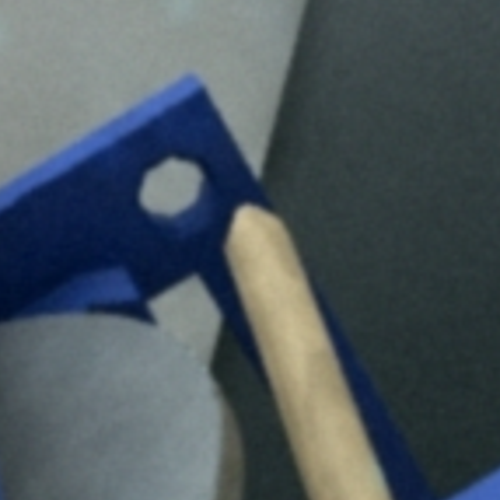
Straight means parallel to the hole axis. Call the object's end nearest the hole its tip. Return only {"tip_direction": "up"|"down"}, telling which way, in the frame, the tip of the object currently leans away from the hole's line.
{"tip_direction": "up"}

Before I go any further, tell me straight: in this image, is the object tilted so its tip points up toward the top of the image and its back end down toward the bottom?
Yes

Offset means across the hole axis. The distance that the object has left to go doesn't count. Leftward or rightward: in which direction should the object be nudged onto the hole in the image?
Leftward

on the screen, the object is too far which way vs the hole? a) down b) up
b
